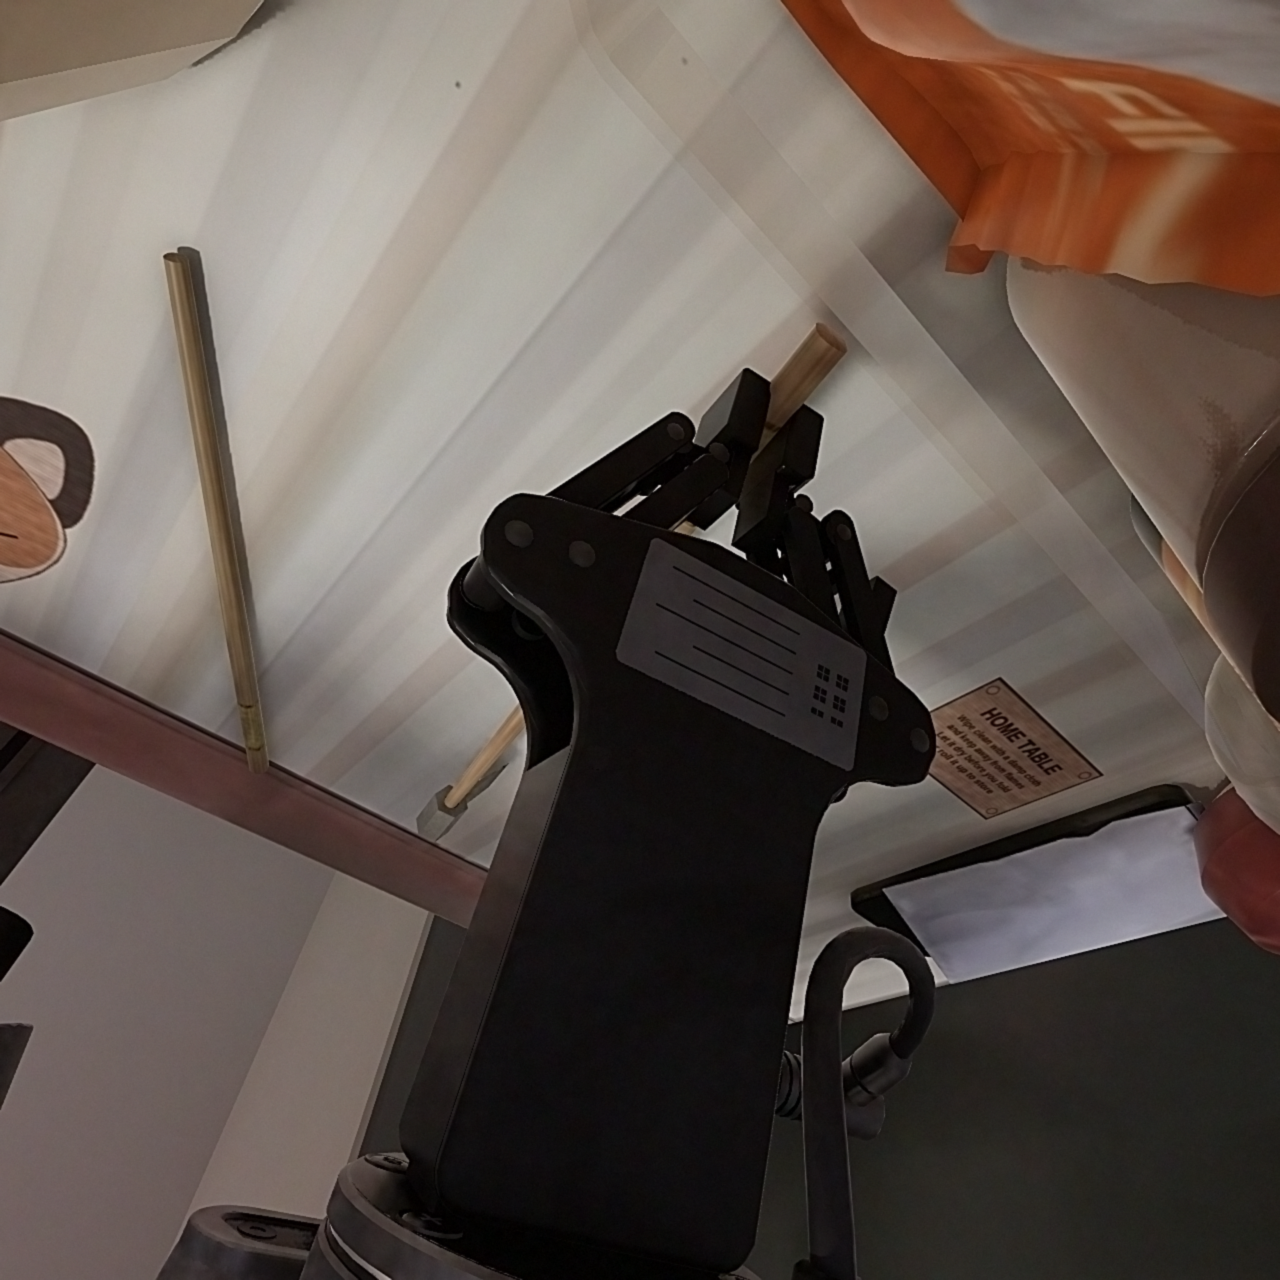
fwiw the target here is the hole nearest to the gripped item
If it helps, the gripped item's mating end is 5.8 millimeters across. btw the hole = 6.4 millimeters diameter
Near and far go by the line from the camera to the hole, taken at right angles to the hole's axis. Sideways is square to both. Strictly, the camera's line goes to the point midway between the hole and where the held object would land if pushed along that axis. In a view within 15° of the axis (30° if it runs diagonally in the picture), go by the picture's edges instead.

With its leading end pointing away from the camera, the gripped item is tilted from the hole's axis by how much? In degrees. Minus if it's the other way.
+4.0
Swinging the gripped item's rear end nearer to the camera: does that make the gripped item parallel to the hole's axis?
No
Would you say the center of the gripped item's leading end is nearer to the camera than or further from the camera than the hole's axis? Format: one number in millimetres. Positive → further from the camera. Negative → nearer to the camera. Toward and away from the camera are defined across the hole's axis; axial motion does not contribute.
-1.5
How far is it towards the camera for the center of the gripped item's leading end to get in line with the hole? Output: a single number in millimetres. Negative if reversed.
-1.5
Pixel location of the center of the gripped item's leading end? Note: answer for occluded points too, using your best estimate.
[450, 801]
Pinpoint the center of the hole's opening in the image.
[451, 800]
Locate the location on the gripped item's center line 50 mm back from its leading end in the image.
[493, 750]
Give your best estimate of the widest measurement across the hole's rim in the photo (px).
15 px
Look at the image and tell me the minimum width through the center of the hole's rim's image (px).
13 px
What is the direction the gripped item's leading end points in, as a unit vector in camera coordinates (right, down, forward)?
[-0.49, 0.54, 0.68]
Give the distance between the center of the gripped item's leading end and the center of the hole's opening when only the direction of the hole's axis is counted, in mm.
1.4 mm
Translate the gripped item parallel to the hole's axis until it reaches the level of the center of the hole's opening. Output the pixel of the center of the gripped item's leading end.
[449, 803]
